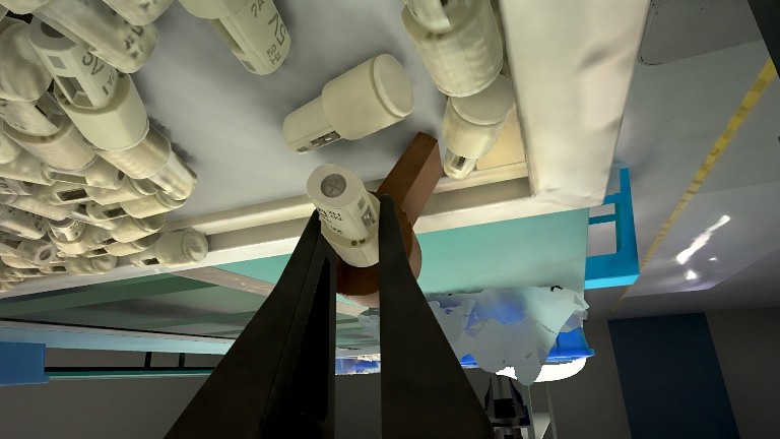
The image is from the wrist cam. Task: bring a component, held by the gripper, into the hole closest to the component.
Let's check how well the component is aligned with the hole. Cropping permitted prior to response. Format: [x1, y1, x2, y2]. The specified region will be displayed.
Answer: [300, 180, 460, 340]
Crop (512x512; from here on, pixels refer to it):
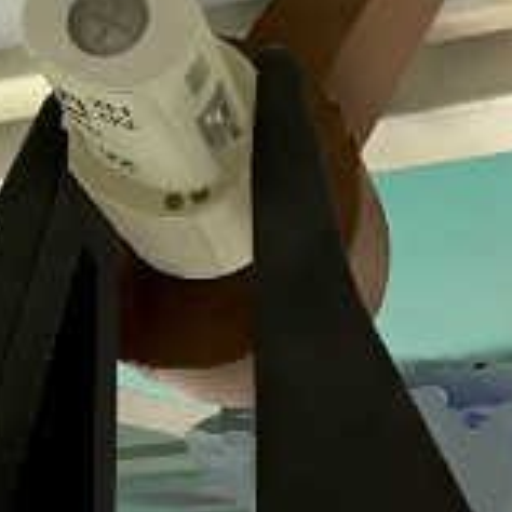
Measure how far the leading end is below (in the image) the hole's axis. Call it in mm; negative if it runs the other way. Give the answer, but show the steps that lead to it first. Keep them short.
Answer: Leading end at (204,195), hole at (187,194)
Gap along the axis ≈ 10.7 mm
Pushed straight in, it lands at (225,221)
Its miss has a component of 29.0 px down in the image
Scale that way ≈ 8.31 px/mm
Offset = 29.0 / 8.31 = 3.5 mm
Answer: 3.5
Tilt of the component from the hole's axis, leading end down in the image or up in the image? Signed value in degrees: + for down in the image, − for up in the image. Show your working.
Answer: Leading end at (204,195)
30 mm back along its center line: (147,90)
If it were straight, that would be at (125,101)
The difference has a component of 10.3 px up in the image
At about 10.62 px/mm, that's 10.3 / 10.62 = 1.0 mm
Its rear end leans asin(1.0 / 30) = 2° that way, so its leading end points down in the image
Answer: 2
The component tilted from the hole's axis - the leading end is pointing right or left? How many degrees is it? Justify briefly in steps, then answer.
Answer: Leading end at (204,195)
30 mm back along its center line: (147,90)
If it were straight, that would be at (125,101)
The difference has a component of 21.4 px right
At about 10.97 px/mm, that's 21.4 / 10.97 = 2.0 mm
Its rear end leans asin(2.0 / 30) = 4° that way, so its leading end points left
Answer: 4° left
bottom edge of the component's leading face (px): (202,280)
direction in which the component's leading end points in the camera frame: [0.11, 0.36, 0.93]
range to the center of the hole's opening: 16.3 cm
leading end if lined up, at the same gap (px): (164,167)
